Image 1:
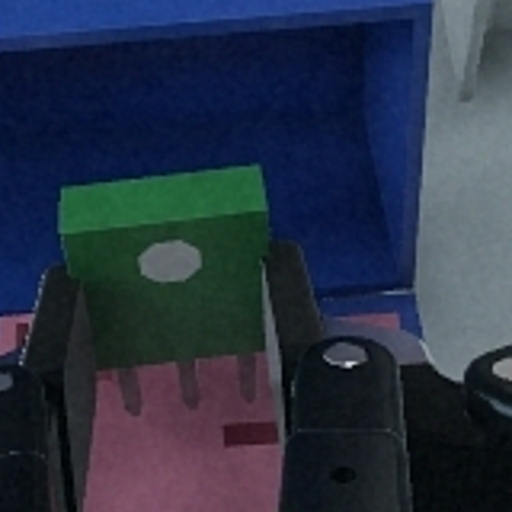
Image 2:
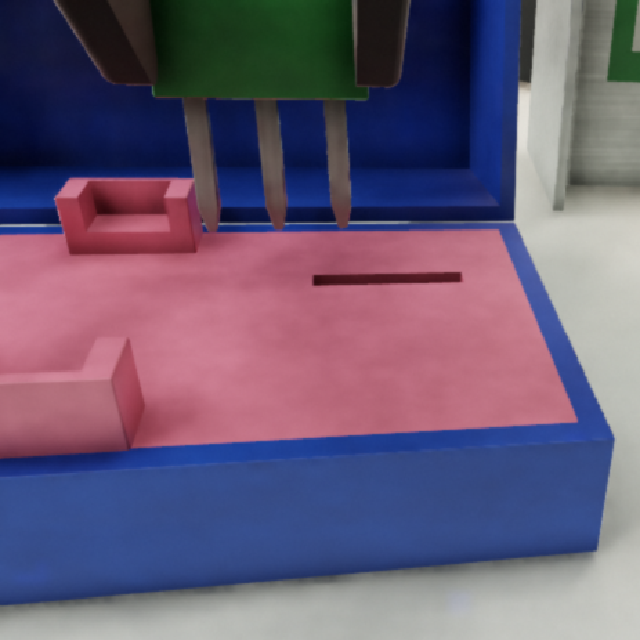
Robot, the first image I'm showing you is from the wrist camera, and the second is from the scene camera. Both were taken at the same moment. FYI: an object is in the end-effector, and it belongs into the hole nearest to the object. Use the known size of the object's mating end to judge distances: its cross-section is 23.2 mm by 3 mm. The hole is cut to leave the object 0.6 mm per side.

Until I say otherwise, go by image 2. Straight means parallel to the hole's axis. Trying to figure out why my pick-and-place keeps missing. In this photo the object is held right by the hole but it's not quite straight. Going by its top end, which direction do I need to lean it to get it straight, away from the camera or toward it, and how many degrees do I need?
Toward the camera, 10°
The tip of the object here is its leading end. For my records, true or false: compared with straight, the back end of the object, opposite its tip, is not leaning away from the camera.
False
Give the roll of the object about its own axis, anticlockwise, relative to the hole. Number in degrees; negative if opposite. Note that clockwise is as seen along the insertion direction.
3
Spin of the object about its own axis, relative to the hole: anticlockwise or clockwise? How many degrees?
Anticlockwise, 3 degrees
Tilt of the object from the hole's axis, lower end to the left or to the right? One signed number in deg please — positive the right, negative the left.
0
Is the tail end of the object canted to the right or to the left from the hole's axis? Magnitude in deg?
0 degrees
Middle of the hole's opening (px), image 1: (293, 430)
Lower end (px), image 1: (192, 407)
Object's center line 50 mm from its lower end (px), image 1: (164, 216)
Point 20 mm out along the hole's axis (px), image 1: (292, 384)
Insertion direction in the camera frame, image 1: [0.07, 0.68, 0.73]
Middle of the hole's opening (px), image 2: (389, 278)
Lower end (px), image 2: (279, 229)
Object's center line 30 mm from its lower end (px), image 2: (258, 23)
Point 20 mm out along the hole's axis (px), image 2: (386, 160)
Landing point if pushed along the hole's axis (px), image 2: (284, 275)
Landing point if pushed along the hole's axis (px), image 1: (195, 425)
